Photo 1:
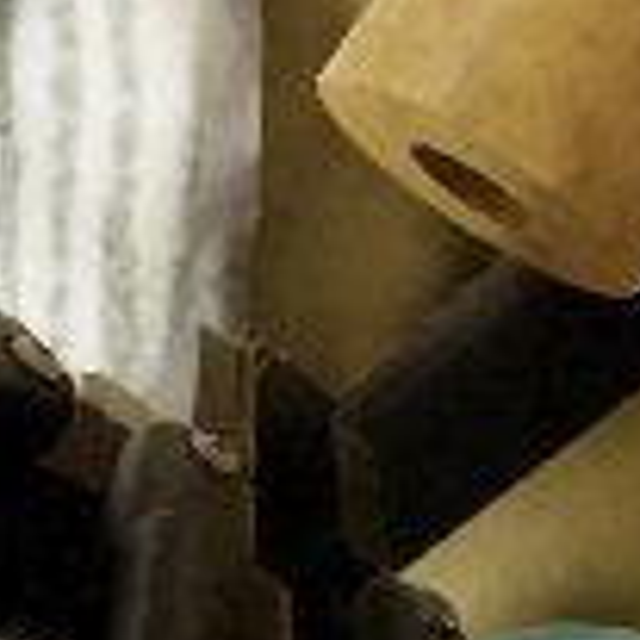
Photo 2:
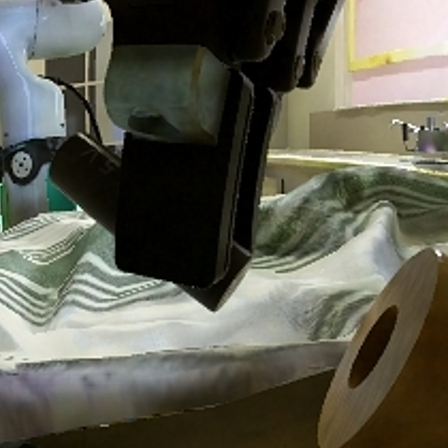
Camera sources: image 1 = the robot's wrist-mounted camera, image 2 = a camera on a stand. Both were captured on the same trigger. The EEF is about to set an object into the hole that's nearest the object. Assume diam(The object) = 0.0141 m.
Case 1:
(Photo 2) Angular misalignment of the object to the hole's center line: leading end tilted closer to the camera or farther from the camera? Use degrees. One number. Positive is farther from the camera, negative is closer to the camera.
1
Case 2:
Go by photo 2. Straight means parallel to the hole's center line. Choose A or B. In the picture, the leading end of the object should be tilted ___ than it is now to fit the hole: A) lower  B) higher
B
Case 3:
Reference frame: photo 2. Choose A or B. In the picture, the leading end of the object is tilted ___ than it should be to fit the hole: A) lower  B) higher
A
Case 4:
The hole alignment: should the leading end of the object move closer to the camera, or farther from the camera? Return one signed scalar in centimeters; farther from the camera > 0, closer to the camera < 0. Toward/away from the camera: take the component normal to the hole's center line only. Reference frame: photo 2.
-0.6
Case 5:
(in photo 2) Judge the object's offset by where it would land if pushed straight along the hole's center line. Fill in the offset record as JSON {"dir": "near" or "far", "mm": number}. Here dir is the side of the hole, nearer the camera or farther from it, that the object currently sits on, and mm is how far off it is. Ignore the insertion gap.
{"dir": "far", "mm": 6}
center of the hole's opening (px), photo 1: [474, 190]
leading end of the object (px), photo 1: [292, 368]
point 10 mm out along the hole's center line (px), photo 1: [427, 261]
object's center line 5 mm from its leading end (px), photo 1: [268, 405]
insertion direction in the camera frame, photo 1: [0.55, -0.82, 0.17]
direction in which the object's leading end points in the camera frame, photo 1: [0.54, -0.80, 0.27]
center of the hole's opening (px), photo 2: [372, 346]
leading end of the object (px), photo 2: [237, 286]
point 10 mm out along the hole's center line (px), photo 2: [326, 321]
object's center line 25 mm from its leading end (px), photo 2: [143, 217]
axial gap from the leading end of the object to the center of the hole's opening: 2.8 cm
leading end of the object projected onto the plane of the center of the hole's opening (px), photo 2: [359, 354]
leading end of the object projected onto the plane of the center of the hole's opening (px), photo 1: [428, 166]
